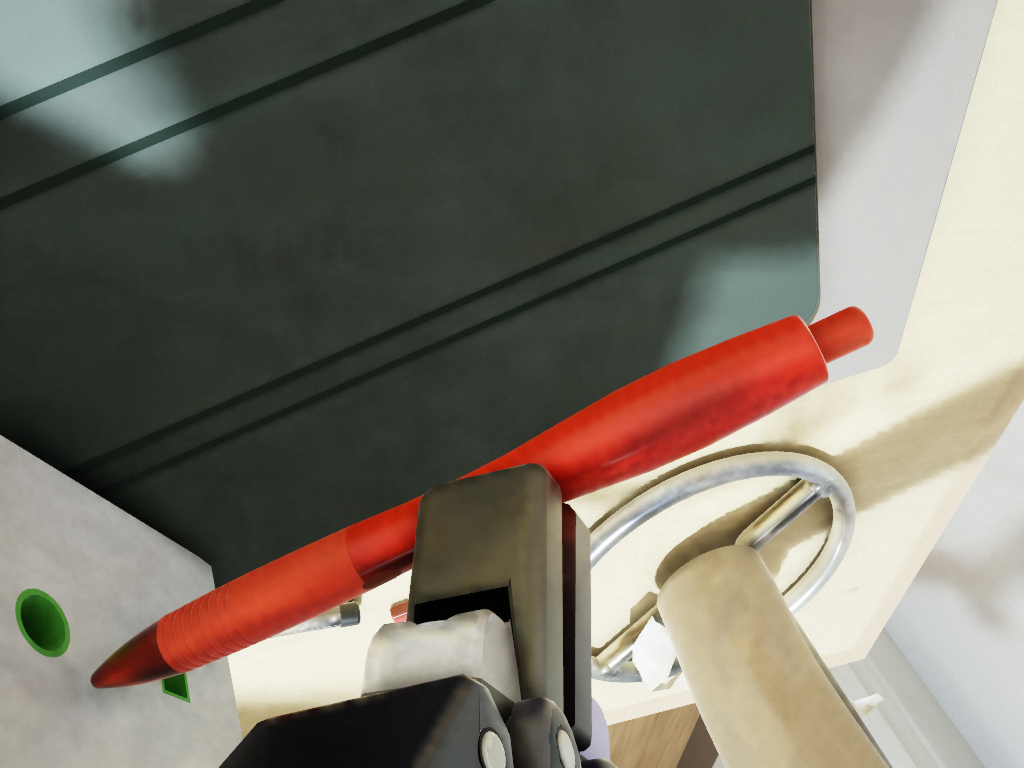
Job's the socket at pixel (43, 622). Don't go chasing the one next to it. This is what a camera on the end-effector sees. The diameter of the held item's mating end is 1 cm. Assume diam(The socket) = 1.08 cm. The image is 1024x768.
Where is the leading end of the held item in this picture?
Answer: (95, 681)
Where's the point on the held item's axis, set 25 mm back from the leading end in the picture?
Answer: (211, 627)
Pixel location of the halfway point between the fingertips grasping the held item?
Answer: (499, 508)
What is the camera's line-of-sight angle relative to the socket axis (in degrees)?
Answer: 57
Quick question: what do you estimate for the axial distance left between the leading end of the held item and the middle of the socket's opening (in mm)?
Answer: 3
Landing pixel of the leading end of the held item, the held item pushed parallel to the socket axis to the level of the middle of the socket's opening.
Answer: (81, 688)
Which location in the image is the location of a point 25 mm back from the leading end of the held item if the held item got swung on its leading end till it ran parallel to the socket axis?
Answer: (216, 615)
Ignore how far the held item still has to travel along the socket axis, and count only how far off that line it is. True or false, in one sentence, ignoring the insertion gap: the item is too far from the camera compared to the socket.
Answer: True, it is too far from the camera.
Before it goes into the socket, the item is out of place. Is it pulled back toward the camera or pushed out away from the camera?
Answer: Pushed out
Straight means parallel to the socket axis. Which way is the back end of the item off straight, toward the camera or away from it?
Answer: Toward the camera, by 8°.
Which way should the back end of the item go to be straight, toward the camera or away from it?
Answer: Away from the camera, by 8°.
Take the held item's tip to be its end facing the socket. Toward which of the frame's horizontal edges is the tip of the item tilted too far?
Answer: Toward the top edge
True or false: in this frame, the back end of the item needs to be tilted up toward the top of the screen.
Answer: True
